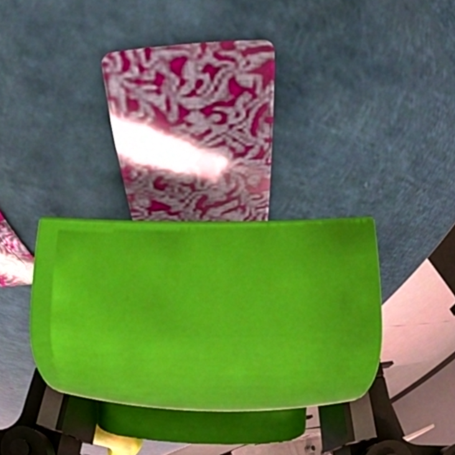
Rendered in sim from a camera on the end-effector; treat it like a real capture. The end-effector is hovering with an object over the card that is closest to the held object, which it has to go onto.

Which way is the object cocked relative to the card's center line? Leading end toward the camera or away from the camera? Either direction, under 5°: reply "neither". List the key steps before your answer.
If it were straight, the object would be seen about 45° from end-on
It's seen about 82° from end-on
Its back end leans 82 - 45 = 37° away from the camera, so its leading end points toward the camera
So: toward
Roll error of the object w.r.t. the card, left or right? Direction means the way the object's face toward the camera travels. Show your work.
Across its leading end, its midline runs from (97, 244) to (326, 244)
Matched to the card, that would run from (96, 244) to (325, 245)
So it's rolled about 2° left
So: left
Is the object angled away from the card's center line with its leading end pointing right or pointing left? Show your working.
Leading end at (210, 248)
50 mm back along its center line: (208, 434)
If it were straight, that would be at (245, 448)
The difference has a component of 41.4 px left
At about 4.84 px/mm, that's 41.4 / 4.84 = 8.6 mm
Its back end leans asin(8.6 / 50) = 10° that way, so its leading end points right
So: right
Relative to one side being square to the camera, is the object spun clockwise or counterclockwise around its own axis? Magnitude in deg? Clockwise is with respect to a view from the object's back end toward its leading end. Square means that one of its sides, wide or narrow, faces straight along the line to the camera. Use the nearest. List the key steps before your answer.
Across its leading end, its midline runs from (97, 244) to (326, 244)
Square to the camera, that would run from (95, 243) to (324, 245)
So it's rolled about 3° counterclockwise
So: 3° counterclockwise
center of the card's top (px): (196, 162)
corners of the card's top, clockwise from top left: (98, 53), (275, 38), (266, 238), (140, 253)
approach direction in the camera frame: [-0.12, -0.50, 0.86]
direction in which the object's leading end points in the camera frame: [0.01, -0.92, 0.39]
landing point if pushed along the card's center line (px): (195, 160)
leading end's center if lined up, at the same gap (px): (211, 250)
